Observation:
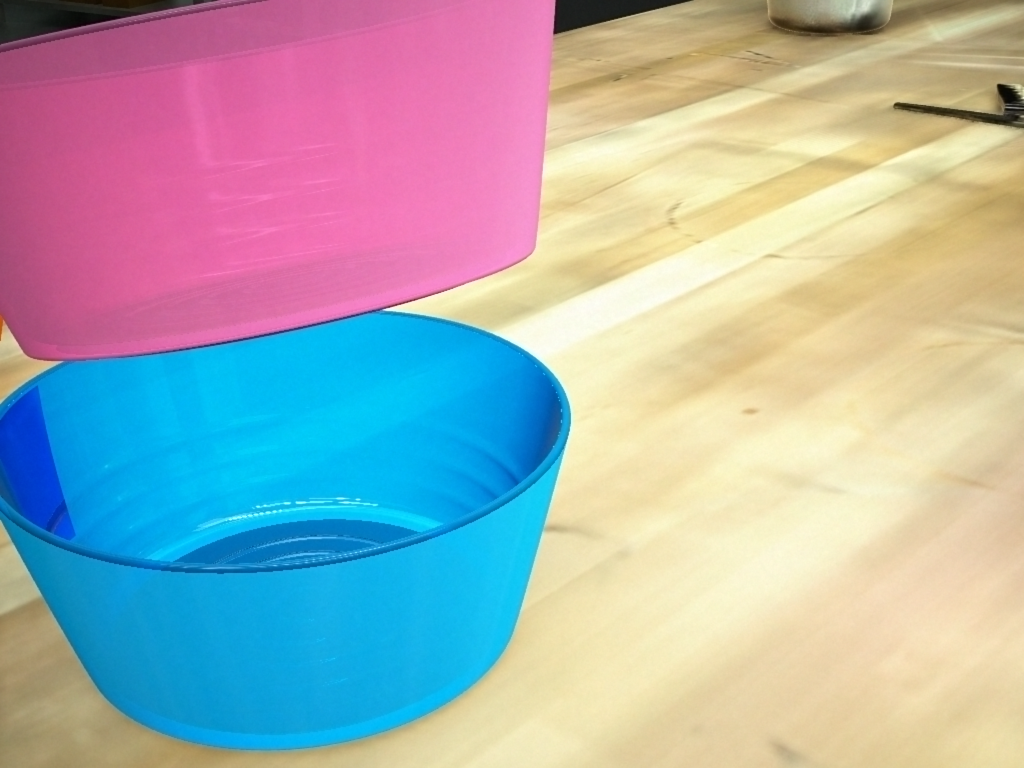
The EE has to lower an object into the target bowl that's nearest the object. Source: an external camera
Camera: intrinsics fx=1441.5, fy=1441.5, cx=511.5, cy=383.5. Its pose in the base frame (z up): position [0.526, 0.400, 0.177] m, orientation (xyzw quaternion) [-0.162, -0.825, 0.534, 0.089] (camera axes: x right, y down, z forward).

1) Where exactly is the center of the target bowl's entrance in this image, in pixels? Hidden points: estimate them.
(280, 416)
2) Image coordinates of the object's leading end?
(288, 303)
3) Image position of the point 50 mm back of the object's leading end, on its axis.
(227, 30)
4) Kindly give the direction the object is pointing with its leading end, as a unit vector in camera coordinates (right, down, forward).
[0.19, 0.96, 0.19]
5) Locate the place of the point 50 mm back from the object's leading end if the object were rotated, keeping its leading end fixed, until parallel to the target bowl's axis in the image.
(261, 30)
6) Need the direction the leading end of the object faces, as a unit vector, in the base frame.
[-0.07, 0.27, -0.96]
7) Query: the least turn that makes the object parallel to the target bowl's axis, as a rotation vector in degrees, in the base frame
[-15, -4, 0]
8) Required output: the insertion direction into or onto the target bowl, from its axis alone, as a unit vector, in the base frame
[0.00, 0.00, -1.00]
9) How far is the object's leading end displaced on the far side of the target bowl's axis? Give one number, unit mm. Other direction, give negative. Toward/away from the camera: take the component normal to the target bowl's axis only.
-18.4
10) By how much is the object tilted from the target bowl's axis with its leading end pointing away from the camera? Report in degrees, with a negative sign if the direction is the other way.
-14
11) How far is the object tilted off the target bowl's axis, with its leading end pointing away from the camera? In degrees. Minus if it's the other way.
-14
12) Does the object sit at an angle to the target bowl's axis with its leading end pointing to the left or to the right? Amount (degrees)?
Right, 7°
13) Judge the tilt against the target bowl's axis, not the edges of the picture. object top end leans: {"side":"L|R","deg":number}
{"side":"L","deg":7}
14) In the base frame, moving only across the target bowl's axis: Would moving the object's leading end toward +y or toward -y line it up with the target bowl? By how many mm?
-y, 18.7 mm
